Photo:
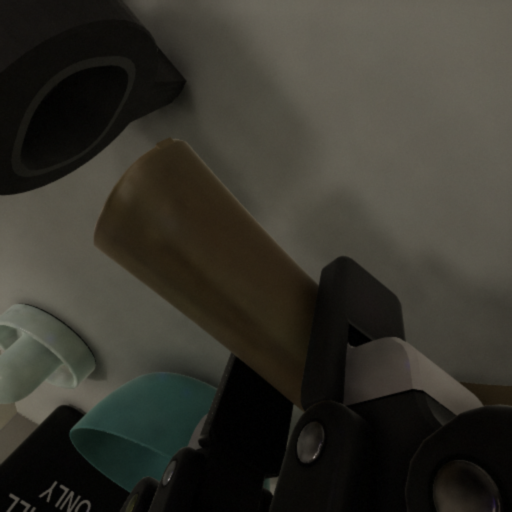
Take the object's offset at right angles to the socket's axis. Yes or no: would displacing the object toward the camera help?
No

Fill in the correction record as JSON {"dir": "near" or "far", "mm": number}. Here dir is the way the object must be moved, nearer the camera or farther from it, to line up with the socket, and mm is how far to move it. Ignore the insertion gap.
{"dir": "far", "mm": 16}

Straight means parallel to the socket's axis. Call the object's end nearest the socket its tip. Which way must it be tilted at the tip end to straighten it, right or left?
right

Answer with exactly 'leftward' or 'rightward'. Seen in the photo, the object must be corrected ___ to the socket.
rightward

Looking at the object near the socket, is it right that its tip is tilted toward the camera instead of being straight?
No

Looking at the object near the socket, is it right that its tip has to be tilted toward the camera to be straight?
Yes

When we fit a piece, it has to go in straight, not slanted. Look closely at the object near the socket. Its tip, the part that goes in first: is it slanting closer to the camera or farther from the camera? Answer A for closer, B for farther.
B
